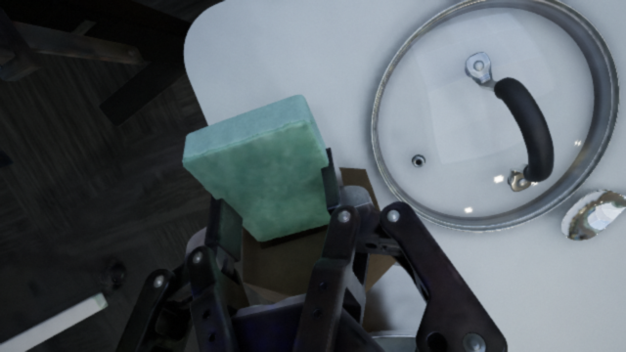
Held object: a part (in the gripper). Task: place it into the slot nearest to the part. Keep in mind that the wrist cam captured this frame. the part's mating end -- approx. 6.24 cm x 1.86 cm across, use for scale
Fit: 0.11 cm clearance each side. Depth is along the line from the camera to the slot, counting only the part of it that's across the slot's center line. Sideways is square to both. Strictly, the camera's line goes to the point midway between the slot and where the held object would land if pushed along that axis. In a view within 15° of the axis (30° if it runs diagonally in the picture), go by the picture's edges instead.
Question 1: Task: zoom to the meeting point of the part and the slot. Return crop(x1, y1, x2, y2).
crop(160, 40, 400, 280)
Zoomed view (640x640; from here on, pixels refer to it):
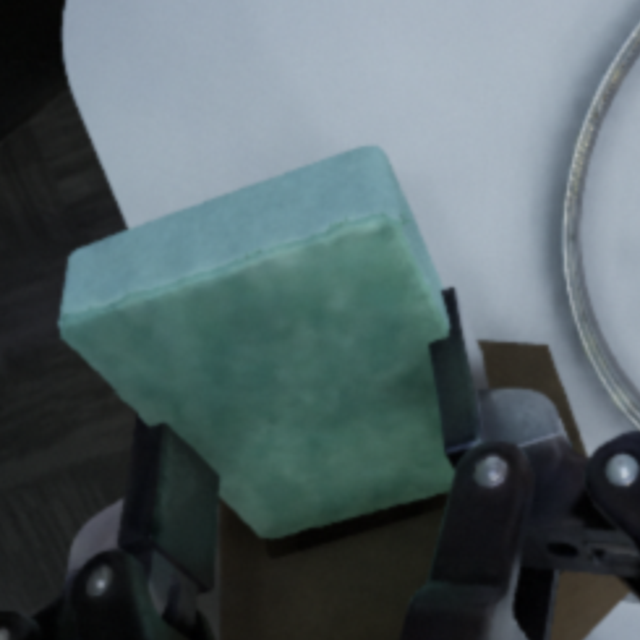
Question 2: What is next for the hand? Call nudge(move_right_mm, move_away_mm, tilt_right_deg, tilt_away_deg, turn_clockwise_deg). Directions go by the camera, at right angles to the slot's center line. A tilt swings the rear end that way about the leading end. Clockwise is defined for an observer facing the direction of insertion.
nudge(0.5, -1.6, -1, 2, -2)
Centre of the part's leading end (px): [384, 481]
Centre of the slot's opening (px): [391, 486]
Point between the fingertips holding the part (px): [313, 356]
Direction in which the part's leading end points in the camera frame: [0.32, 0.59, 0.74]
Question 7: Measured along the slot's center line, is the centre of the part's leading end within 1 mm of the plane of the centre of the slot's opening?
Yes
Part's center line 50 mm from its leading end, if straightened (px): [290, 349]
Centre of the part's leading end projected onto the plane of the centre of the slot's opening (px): [386, 483]
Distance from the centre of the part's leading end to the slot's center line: 0.17 cm
